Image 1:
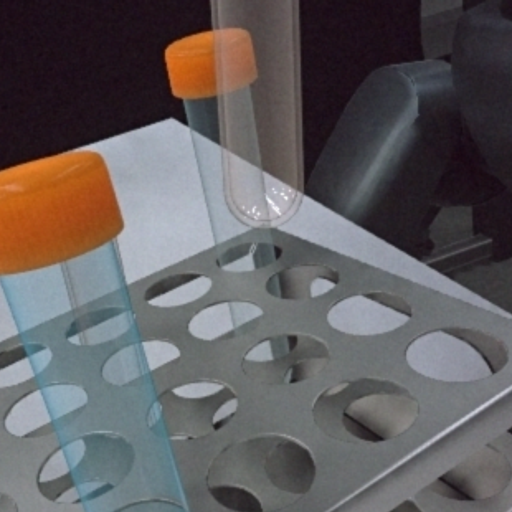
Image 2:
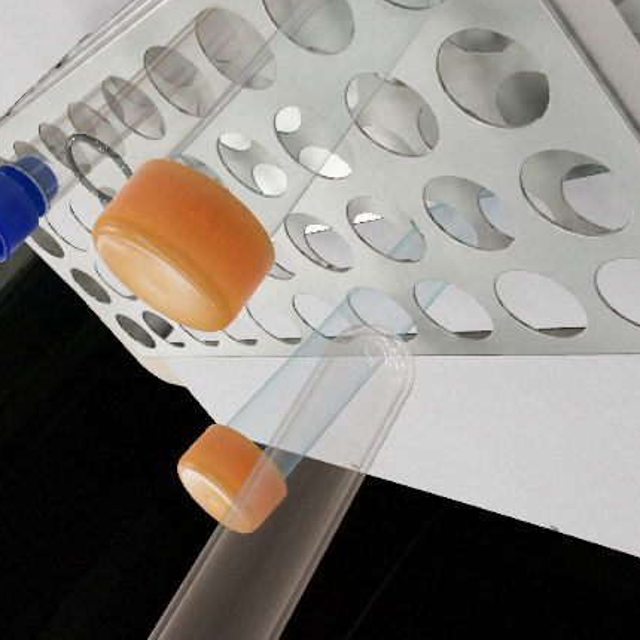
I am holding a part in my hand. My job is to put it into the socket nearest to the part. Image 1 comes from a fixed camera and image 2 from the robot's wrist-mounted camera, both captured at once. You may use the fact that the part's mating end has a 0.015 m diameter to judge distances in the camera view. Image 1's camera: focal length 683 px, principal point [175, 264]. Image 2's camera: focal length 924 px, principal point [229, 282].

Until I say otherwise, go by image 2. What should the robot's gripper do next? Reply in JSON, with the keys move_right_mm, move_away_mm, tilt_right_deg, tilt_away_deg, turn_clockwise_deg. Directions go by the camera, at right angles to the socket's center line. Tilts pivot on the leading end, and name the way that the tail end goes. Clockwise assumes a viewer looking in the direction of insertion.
{"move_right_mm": -0.1, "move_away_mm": 0.7, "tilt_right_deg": -3, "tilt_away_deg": 8, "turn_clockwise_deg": 0}
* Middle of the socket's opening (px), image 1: [285, 357]
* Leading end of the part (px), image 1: [265, 227]
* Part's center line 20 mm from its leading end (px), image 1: [260, 122]
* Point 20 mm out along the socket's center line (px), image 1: [271, 274]
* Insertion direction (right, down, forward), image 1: [0.21, 0.88, 0.42]
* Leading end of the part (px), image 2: [387, 337]
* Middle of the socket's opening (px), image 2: [468, 214]
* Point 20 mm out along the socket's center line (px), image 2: [414, 295]
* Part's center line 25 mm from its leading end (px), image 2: [319, 455]
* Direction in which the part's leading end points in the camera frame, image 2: [0.50, -0.69, 0.52]
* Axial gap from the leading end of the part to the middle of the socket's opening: 30 mm
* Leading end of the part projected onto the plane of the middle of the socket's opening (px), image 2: [470, 213]
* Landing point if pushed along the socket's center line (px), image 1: [287, 355]
